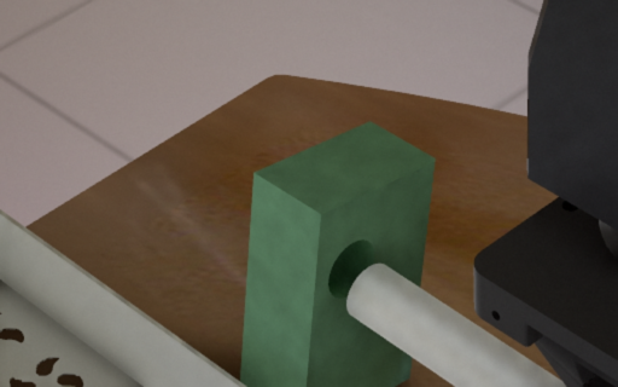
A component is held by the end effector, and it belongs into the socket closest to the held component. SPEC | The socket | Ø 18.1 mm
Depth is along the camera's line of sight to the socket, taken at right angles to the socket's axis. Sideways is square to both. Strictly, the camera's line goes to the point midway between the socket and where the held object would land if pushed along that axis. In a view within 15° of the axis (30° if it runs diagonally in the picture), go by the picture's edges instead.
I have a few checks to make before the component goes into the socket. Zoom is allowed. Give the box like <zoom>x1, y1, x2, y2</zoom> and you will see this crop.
<zoom>270, 157, 500, 387</zoom>
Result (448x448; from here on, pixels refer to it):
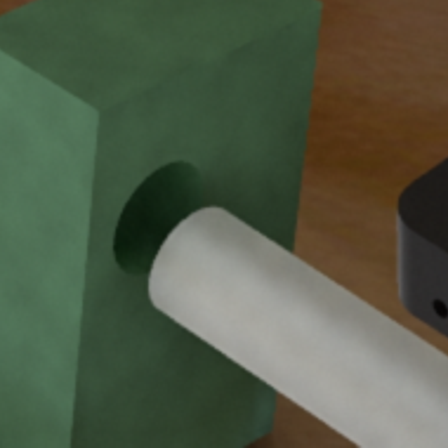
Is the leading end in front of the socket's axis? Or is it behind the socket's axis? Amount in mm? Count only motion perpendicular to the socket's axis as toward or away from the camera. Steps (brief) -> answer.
Leading end at [191, 259], socket at [159, 218]
Gap along the axis ≈ 4.2 mm
Pushed straight in, it lands at [170, 246]
Its miss has a component of 25.1 px away from the viewer
Scale that way ≈ 3.85 px/mm
Offset = 25.1 / 3.85 = 6.5 mm
=> Behind, 6.5 mm
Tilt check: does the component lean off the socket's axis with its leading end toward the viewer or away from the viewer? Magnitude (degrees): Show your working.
Leading end at [191, 259]
30 mm back along its center line: [342, 360]
If it were straight, that would be at [343, 356]
The difference has a component of 0.9 px away from the viewer
At about 3.67 px/mm, that's 0.9 / 3.67 = 0.2 mm
Its back end leans asin(0.2 / 30) = 0° that way
=> 0°
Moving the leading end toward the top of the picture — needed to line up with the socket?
Yes
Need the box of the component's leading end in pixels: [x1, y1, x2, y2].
[148, 206, 234, 312]
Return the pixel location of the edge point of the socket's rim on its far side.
[188, 237]
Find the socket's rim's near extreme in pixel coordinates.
[128, 199]
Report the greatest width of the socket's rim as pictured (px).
128 px
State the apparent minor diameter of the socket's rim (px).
71 px
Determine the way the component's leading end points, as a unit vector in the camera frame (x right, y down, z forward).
[-0.69, -0.44, 0.58]
